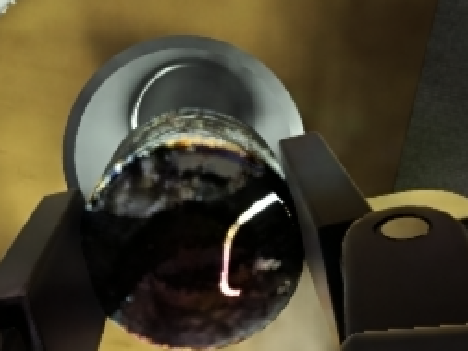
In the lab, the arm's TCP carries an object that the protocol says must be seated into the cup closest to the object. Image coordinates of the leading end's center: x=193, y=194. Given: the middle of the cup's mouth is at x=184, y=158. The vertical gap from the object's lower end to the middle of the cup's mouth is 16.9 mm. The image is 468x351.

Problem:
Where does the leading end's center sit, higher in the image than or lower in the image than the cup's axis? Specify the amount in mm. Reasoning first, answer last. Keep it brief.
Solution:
Leading end at x=193, y=194, cup at x=184, y=158
Gap along the axis ≈ 16.9 mm
Pushed straight in, it lands at x=194, y=178
Its miss has a component of 19.9 px down in the image
Scale that way ≈ 4.14 px/mm
Offset = 19.9 / 4.14 = 4.8 mm
Final answer: lower, 4.8 mm
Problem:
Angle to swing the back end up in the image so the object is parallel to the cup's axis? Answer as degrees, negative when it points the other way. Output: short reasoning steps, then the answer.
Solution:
Leading end at x=193, y=194
30 mm back along its center line: x=193, y=256
If it were straight, that would be at x=191, y=237
The difference has a component of 19.0 px down in the image
At about 5.98 px/mm, that's 19.0 / 5.98 = 3.2 mm
Its back end leans asin(3.2 / 30) = 6° that way, so its leading end points up in the image
Final answer: 6
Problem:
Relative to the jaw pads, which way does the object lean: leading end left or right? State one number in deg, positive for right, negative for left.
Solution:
-1
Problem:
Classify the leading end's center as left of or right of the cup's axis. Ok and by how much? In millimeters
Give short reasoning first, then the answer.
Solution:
Leading end at x=193, y=194, cup at x=184, y=158
Gap along the axis ≈ 16.9 mm
Pushed straight in, it lands at x=194, y=178
Its miss has a component of 10.6 px right
Scale that way ≈ 4.21 px/mm
Offset = 10.6 / 4.21 = 2.5 mm
Final answer: right, 2.5 mm
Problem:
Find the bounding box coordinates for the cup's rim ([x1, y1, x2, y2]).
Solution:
[75, 48, 293, 262]
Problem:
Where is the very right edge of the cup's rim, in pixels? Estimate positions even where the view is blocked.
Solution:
x=293, y=158
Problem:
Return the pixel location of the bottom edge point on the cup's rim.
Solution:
x=184, y=263
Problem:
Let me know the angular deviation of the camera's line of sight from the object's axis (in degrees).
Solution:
19 degrees
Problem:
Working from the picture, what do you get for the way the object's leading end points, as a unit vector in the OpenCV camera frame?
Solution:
[0.00, -0.25, 0.97]
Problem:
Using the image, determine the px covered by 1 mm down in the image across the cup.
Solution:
4.2
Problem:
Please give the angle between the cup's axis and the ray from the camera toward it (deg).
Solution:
10 degrees
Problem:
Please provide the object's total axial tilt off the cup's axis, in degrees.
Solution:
6 degrees
